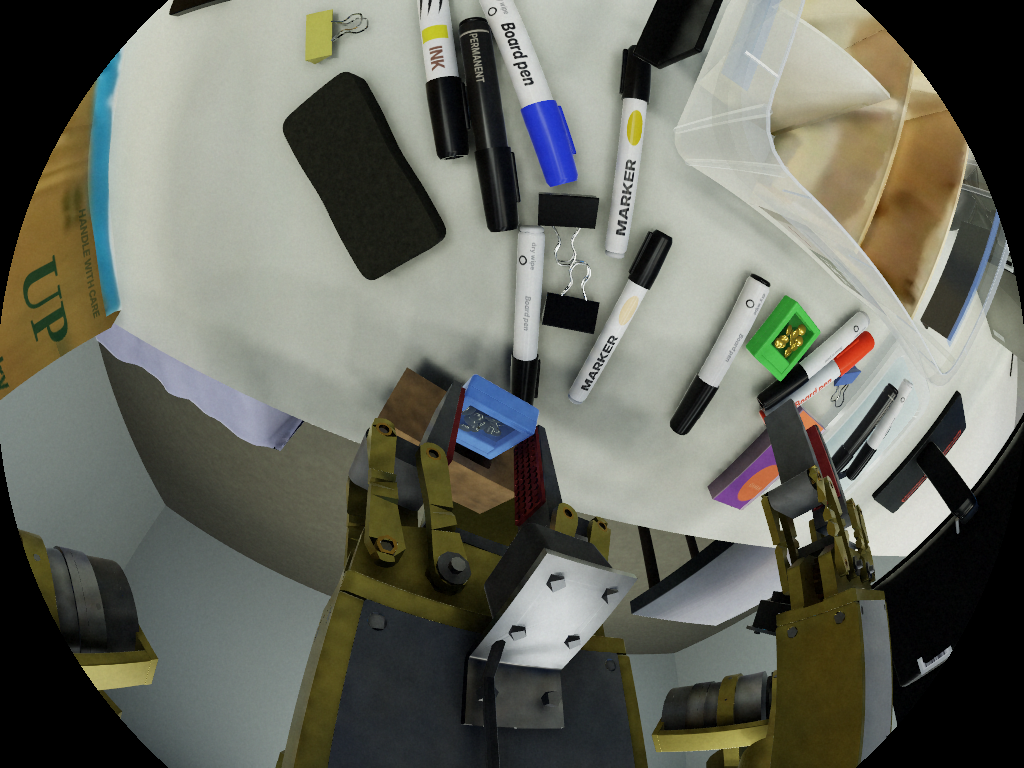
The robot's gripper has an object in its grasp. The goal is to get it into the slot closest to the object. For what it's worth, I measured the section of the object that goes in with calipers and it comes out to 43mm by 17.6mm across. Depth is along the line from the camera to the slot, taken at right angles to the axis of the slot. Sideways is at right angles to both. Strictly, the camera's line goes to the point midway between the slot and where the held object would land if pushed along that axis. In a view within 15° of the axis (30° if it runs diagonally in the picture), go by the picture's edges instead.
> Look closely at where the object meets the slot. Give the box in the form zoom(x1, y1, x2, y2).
zoom(390, 360, 550, 520)
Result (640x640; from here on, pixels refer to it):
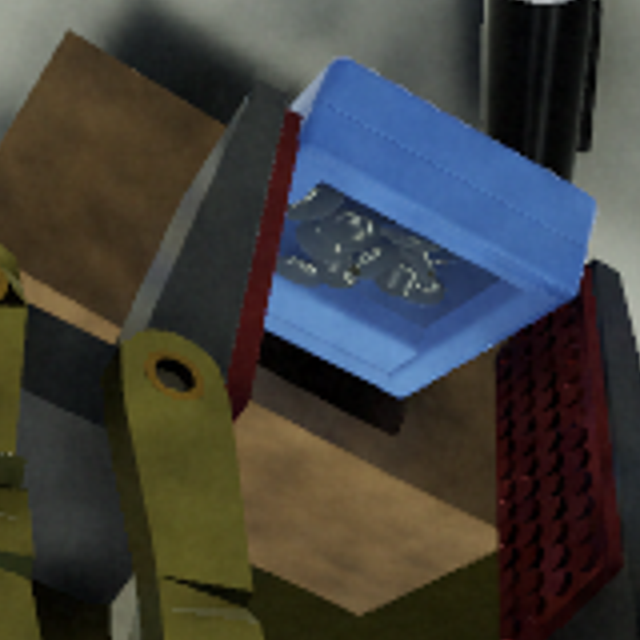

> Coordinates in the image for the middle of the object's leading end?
[303, 300]

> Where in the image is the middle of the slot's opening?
[297, 330]

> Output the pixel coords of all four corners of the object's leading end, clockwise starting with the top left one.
[206, 197], [430, 315], [401, 402], [168, 283]

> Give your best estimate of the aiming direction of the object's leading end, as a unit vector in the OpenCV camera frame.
[-0.49, 0.43, 0.76]

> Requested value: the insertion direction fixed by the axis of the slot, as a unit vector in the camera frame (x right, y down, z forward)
[-0.55, 0.51, 0.66]

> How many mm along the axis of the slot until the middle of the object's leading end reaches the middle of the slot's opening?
2.7 mm

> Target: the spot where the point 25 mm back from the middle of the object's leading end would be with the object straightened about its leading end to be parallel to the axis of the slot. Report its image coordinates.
[379, 232]

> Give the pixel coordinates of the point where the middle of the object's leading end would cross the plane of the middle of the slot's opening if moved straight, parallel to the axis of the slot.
[296, 307]

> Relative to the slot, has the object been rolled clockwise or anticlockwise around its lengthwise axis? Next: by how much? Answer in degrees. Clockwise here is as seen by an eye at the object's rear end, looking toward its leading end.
1° anticlockwise

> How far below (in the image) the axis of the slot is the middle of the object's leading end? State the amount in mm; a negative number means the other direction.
-2.9

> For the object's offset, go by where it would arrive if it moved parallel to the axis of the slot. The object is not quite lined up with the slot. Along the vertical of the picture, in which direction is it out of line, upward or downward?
Upward

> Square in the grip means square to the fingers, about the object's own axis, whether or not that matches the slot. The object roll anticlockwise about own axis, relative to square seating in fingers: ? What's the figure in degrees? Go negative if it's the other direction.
-1

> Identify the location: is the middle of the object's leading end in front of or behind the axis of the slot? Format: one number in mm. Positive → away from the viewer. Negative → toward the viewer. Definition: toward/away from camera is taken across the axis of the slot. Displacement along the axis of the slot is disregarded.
3.0

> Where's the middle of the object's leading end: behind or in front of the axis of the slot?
behind

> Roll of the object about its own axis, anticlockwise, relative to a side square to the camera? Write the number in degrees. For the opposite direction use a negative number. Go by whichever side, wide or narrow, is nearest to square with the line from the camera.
27

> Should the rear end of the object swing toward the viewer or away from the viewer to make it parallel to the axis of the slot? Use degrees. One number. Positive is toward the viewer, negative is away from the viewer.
-8

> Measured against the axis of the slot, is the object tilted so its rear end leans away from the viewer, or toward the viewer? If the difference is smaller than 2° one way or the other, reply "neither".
toward
